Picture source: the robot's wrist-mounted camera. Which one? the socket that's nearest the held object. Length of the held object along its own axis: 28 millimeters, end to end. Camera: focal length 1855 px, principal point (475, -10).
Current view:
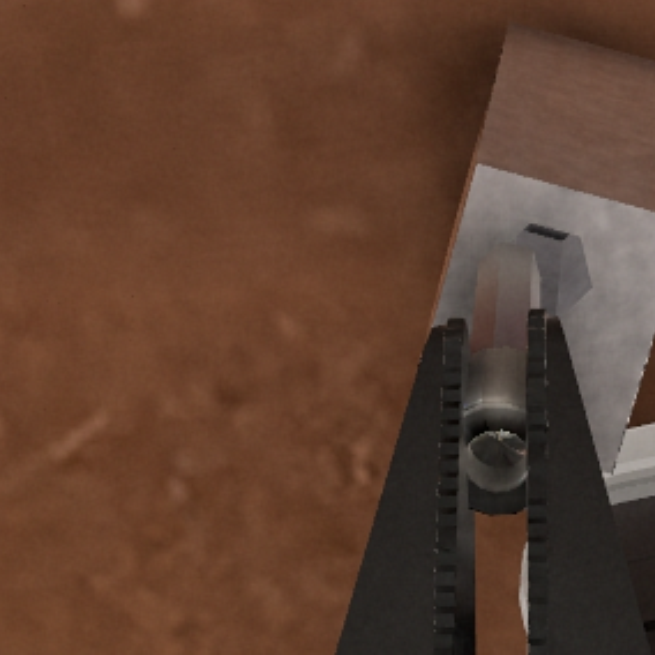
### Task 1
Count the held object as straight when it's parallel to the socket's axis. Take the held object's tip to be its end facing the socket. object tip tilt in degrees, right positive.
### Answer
-2

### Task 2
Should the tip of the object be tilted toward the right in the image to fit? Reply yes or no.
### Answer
yes

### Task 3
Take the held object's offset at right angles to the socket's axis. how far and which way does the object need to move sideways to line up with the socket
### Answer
2.4 mm right

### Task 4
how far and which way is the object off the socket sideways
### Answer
2.4 mm left

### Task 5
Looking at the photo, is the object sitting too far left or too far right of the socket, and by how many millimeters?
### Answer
Too far left, 2.4 mm
